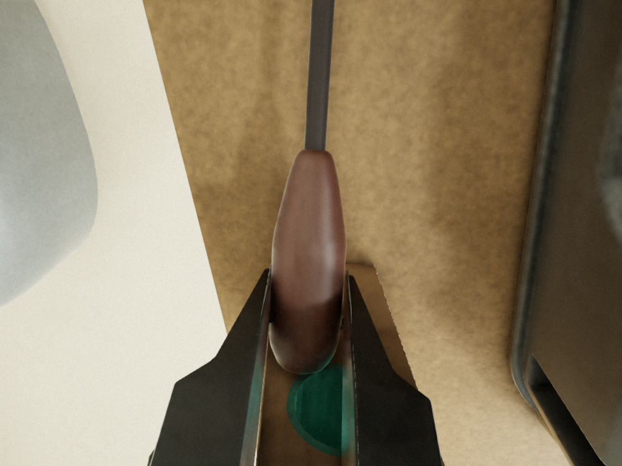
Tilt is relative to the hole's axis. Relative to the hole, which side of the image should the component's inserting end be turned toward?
Left
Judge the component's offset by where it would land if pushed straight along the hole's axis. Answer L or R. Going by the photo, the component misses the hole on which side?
L
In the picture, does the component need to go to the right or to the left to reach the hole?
It needs to go to the right.
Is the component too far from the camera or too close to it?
Too far from the camera, by 9.0 mm.
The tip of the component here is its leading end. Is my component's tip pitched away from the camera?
No.
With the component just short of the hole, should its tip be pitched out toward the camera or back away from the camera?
Back away from the camera
